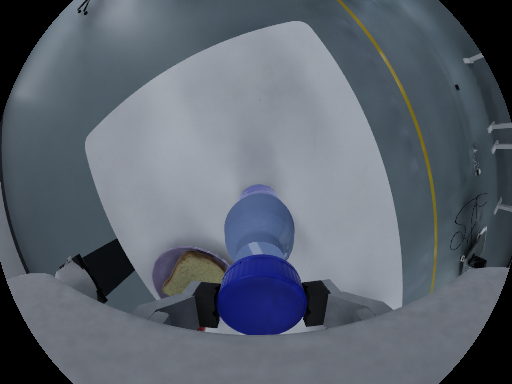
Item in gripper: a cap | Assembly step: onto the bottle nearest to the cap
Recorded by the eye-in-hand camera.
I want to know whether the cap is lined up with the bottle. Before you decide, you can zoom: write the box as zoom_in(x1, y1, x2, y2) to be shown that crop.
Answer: zoom_in(180, 180, 340, 340)
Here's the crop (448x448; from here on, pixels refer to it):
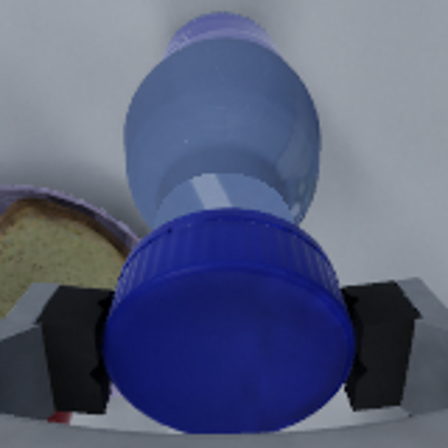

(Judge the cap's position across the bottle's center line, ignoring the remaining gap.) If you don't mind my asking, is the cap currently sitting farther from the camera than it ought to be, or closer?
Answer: closer

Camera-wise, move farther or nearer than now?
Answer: Farther

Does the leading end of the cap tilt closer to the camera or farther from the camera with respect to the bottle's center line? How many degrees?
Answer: 2° farther

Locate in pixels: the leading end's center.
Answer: [227, 303]

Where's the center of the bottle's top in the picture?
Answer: [225, 235]

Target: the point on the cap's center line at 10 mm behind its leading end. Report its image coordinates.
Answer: [228, 336]

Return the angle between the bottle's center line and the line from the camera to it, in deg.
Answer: 30

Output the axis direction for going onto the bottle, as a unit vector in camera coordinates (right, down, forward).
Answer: [0.00, -0.13, 0.99]

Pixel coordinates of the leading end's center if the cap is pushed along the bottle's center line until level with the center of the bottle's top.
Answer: [224, 222]

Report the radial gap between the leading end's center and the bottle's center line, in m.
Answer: 0.004
